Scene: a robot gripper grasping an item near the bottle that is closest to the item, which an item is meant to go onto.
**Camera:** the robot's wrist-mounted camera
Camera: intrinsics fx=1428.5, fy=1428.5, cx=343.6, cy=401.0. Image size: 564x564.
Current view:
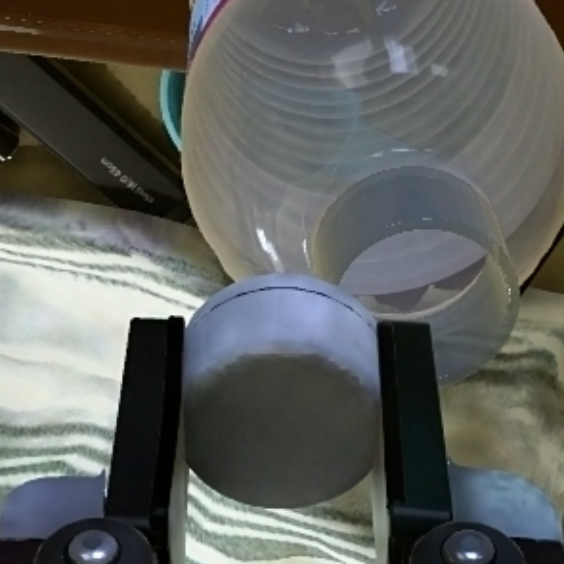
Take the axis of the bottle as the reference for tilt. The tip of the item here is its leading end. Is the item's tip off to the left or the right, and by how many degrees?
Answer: The right, 4°
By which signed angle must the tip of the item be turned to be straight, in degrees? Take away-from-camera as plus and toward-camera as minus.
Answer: +2°
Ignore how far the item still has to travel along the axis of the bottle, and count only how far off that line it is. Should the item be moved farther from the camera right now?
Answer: No
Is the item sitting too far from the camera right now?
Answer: Yes
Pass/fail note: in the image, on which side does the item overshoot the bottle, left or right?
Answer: Left
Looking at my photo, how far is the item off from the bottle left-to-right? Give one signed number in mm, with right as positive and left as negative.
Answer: -19 mm
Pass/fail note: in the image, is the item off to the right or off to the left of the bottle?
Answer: Off to the left
